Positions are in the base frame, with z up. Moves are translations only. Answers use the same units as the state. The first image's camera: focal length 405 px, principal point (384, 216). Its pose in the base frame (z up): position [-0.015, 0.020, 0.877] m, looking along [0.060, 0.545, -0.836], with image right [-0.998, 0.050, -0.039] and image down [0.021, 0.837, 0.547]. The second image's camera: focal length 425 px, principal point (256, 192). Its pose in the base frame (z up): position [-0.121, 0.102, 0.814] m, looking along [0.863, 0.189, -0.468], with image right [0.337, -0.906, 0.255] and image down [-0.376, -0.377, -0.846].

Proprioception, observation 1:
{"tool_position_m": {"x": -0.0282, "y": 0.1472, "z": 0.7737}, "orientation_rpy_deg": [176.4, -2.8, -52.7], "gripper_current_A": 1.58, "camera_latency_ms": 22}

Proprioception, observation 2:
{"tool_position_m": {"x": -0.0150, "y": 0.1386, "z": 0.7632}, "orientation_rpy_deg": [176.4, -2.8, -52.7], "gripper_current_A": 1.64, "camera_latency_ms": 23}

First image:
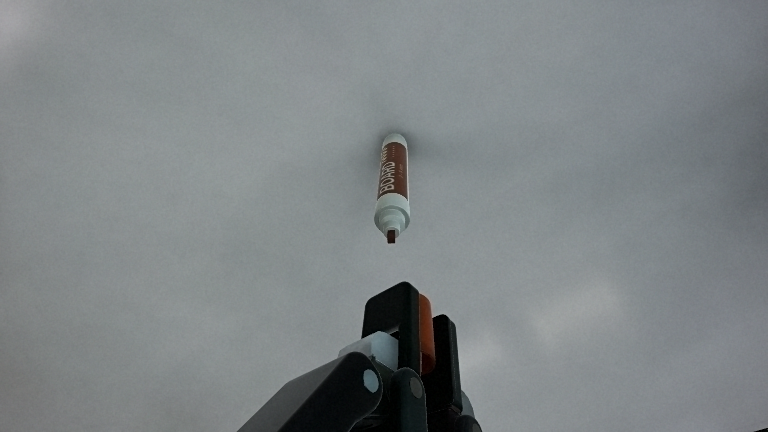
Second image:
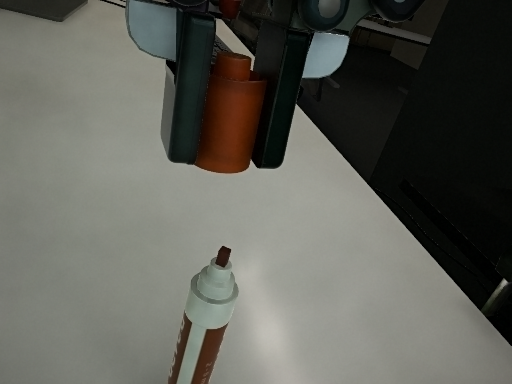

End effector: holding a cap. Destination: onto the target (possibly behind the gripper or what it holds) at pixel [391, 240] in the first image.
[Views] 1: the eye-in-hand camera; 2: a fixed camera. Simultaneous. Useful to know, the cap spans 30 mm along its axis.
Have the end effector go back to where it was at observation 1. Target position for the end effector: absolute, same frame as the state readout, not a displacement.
{"x": -0.0282, "y": 0.1472, "z": 0.7737}
